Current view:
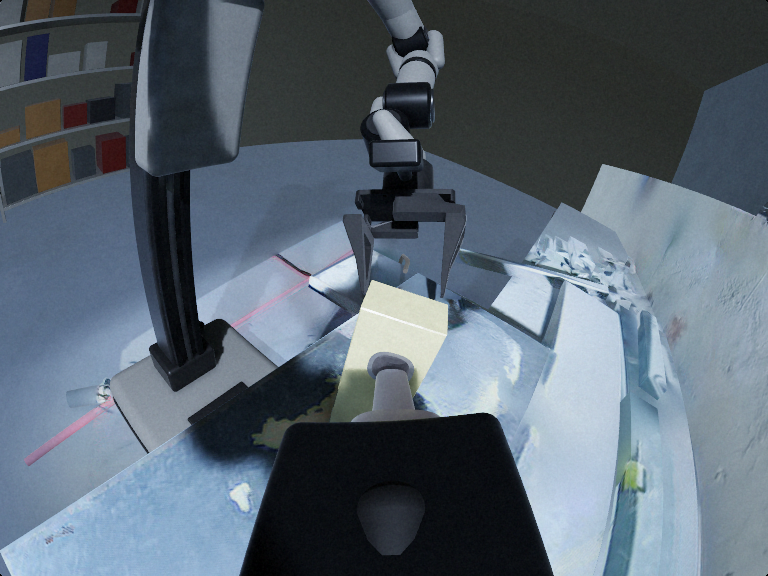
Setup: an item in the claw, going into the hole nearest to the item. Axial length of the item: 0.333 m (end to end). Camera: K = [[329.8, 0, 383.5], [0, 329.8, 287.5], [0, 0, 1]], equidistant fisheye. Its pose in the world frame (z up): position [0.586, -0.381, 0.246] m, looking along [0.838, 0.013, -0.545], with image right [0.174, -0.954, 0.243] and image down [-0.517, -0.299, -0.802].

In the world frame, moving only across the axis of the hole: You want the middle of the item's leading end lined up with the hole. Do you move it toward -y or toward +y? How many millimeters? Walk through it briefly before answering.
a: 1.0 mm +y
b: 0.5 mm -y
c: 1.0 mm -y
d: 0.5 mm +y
Move to the right ≈ -1.3 mm, along [0.00, -0.99, 0.11]
Move away from the viewer ≈ 2.9 mm, along [0.00, -0.11, -0.99]
y: -1.3 × -0.99 + 2.9 × -0.11 = 1.0 mm
Answer: a

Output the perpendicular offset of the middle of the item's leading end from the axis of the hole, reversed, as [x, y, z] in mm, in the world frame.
[0.0, 1.0, -3.0]

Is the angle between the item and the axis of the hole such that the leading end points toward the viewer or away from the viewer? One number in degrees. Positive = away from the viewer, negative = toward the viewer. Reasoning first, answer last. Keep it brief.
If it were straight, the item would be seen about 48° from end-on
It's seen about 61° from end-on
Its rear end leans 61 - 48 = 13° away from the viewer, so its leading end points toward the viewer
Answer: -13

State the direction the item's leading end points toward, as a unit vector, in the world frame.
[0.95, 0.26, 0.17]

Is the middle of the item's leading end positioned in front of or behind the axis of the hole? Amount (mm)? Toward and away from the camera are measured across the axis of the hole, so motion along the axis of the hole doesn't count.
2.9 mm in front

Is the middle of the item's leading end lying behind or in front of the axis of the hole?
in front

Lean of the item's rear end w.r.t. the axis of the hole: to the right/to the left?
right

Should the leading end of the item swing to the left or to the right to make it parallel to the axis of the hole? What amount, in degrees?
14° right
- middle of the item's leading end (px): [391, 376]
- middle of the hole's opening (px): [390, 369]
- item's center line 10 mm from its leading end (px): [392, 393]
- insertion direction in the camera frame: [0.17, -0.52, 0.84]
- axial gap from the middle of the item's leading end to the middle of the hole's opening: 7.8 mm
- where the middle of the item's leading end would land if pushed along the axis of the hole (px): [393, 366]
